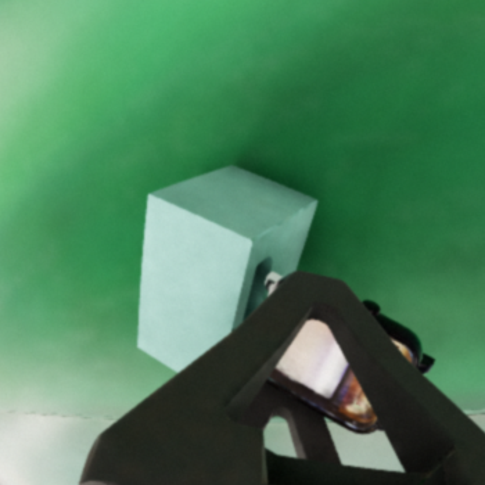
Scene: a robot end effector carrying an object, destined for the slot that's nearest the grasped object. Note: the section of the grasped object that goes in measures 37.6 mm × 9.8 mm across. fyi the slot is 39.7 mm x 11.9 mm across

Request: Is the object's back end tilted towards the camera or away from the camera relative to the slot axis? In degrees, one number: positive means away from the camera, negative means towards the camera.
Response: 0

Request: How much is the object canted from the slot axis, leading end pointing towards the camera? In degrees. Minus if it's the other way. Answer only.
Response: 0

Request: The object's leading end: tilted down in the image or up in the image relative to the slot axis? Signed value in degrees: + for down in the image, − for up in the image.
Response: -1

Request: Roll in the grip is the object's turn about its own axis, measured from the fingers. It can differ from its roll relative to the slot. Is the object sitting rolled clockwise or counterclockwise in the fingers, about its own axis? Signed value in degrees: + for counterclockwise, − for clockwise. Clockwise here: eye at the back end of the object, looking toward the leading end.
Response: -9

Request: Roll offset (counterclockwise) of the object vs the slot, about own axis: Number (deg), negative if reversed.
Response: -3

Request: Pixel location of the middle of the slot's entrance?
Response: (252, 311)

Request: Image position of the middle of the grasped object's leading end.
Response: (255, 312)

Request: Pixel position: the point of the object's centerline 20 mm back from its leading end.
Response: (313, 344)

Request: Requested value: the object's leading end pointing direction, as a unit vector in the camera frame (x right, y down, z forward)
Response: [-0.85, -0.47, 0.23]

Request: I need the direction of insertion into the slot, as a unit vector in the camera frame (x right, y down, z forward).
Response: [-0.86, -0.46, 0.22]

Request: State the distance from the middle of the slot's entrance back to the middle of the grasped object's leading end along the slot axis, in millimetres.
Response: 2.6

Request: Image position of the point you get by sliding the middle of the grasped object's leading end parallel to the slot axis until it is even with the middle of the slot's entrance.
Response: (248, 308)

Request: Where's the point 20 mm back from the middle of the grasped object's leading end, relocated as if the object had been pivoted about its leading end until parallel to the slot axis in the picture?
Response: (314, 343)
